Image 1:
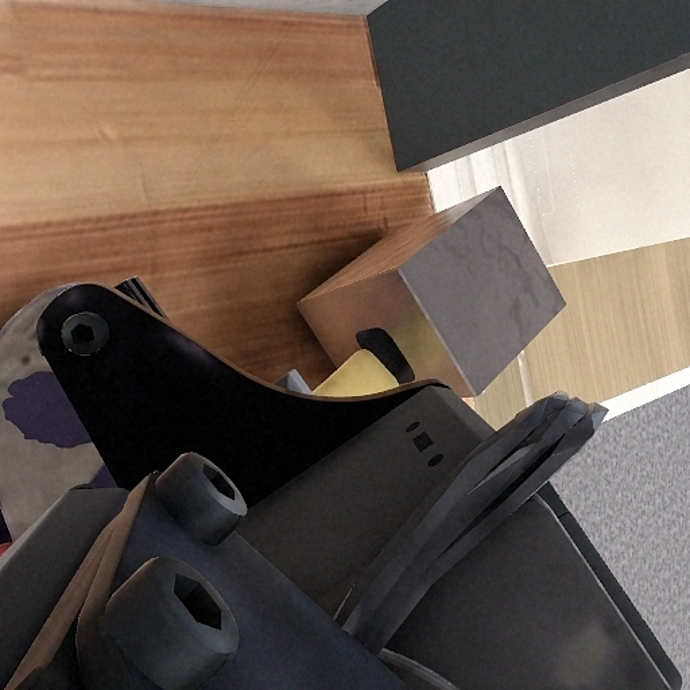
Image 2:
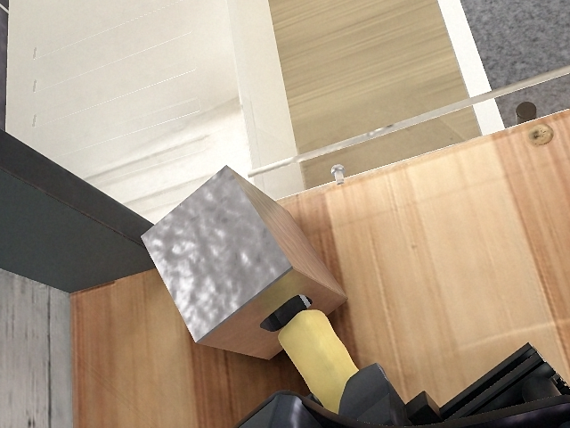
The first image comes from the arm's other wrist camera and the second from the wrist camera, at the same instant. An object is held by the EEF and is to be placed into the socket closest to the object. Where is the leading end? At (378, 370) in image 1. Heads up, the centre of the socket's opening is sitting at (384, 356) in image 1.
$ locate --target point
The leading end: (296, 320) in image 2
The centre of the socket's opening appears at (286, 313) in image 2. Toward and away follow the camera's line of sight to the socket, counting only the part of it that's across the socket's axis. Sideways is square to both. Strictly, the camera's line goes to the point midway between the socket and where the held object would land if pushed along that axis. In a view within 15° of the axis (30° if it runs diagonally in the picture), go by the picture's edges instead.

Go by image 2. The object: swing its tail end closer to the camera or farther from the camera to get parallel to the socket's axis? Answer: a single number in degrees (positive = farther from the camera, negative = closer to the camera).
-1

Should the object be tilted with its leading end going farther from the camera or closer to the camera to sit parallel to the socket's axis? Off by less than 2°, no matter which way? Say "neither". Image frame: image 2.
neither
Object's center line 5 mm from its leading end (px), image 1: (364, 382)
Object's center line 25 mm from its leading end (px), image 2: (342, 391)

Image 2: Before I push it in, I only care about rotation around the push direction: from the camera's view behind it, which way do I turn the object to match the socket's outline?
Clockwise

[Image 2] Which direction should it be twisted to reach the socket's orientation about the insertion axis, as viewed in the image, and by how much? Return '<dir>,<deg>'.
clockwise,20
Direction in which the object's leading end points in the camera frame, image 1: [0.67, -0.56, 0.48]
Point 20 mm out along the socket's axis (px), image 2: (320, 368)
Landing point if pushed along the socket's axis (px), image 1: (387, 362)
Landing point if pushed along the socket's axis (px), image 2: (290, 310)

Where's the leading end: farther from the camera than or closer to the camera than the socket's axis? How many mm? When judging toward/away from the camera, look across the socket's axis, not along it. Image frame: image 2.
0 mm
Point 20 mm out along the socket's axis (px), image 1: (331, 404)

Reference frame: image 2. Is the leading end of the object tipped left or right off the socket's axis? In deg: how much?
Left, 1°

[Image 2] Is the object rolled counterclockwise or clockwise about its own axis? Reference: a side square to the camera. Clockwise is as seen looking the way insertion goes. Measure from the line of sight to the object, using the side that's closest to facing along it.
Counterclockwise
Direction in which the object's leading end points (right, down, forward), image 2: [-0.51, -0.73, 0.46]
